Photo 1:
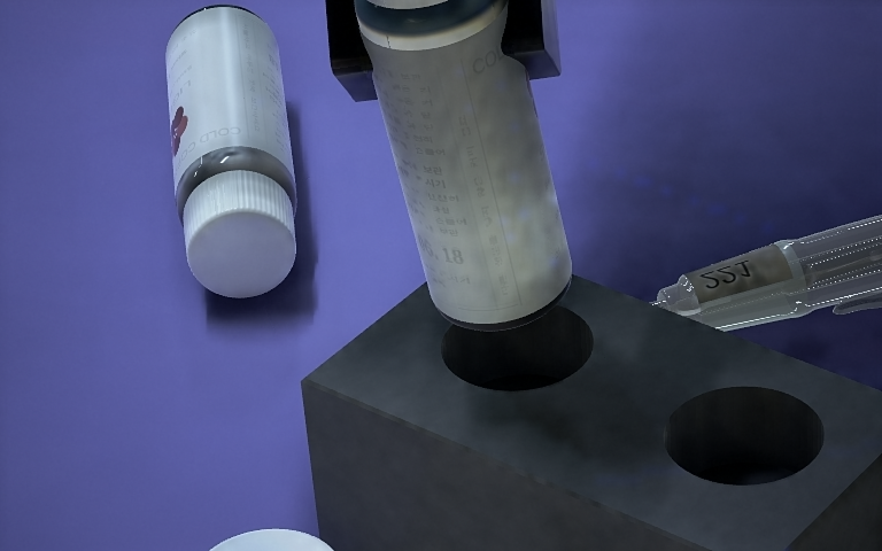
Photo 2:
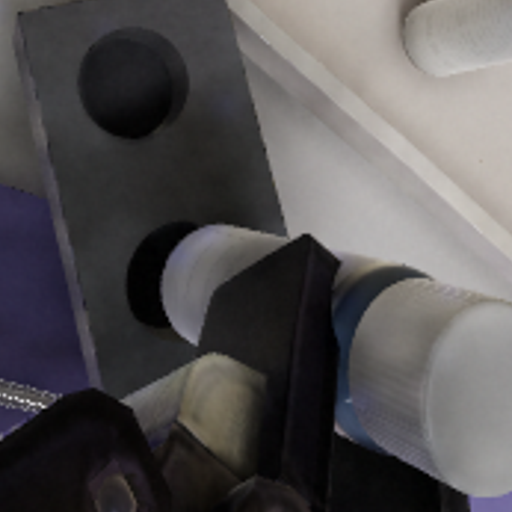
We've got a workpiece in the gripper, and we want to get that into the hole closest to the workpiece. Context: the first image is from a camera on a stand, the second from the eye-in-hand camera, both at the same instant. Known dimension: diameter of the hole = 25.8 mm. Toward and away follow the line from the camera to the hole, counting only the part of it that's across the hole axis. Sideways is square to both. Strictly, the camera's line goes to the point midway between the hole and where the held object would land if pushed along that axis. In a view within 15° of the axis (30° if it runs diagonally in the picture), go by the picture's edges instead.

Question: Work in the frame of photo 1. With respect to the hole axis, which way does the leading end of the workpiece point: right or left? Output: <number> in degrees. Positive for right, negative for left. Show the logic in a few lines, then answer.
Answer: Leading end at (503,290)
50 mm back along its center line: (442,44)
If it were straight, that would be at (484,29)
The difference has a component of 42.7 px left
At about 6.41 px/mm, that's 42.7 / 6.41 = 6.7 mm
Its rear end leans asin(6.7 / 50) = 8° that way, so its leading end points right
Answer: 8
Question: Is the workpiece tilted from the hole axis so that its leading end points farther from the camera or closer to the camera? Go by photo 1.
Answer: farther
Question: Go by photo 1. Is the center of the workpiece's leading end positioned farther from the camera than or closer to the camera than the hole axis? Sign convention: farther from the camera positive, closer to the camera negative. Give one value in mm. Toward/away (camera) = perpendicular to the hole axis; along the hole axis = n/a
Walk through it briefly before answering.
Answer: Photo 1: leading end at (503,290), hole at (517,344)
Photo 2: leading end at (211,282), hole at (183,280)
Let g be the gap along the axis, d the offset away from photo 1's camera, and s the offset to the right in photo 1
s ≈ -1.5 mm
In photo 1 it looks 9.2 mm out along the axis: 0.81 g + 0.59 d = 9.2
In photo 2 it looks -2.4 mm across the axis (down is positive): 0.99 d - 0.11 s = -2.4
Solving: g = 13.2 mm, d = -2.6 mm
Answer: -2.6
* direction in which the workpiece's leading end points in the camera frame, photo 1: [0.20, 0.77, 0.61]
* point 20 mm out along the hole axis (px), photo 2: (207,294)
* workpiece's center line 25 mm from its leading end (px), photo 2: (269,305)
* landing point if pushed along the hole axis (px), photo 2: (195,274)
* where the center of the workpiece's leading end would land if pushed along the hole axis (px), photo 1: (508,354)
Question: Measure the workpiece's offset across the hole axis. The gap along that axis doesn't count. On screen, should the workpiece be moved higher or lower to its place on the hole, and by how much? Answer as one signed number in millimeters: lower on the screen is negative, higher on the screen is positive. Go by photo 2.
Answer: -2.3 mm
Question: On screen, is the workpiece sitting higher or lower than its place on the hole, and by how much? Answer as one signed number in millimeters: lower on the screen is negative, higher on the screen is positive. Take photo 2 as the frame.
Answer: +2.3 mm
